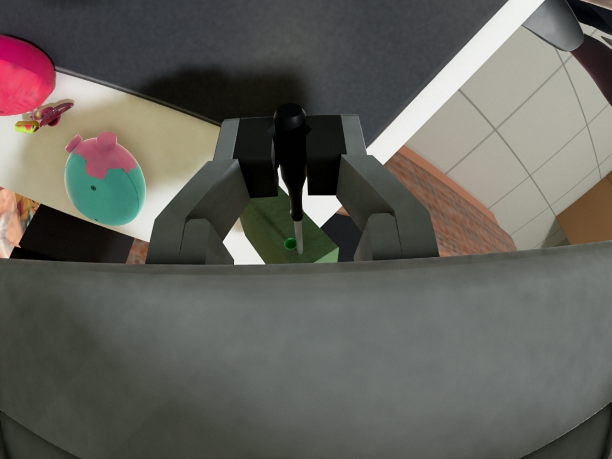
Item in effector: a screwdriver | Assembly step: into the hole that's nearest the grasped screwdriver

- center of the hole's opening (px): [290, 243]
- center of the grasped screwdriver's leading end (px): [300, 253]
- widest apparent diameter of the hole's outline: 13 px
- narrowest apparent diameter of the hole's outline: 10 px
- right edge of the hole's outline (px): [297, 242]
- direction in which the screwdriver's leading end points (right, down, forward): [0.02, 0.50, 0.86]
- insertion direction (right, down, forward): [0.02, 0.61, 0.79]
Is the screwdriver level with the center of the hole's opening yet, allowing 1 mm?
yes
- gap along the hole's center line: 0 mm
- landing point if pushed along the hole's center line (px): [300, 253]
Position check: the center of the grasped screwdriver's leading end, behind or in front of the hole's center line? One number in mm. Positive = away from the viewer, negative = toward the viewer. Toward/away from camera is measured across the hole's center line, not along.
-7
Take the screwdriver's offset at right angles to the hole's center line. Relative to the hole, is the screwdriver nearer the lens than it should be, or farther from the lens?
Nearer
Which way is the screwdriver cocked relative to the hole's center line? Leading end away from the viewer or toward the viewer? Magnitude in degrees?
7.7° away
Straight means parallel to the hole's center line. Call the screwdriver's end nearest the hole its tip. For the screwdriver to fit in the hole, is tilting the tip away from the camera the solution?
No
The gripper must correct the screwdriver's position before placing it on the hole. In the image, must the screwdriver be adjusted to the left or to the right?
To the left
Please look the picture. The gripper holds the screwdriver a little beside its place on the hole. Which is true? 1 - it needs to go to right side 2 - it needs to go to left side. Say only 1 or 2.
2
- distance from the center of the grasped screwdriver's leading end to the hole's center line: 8 mm
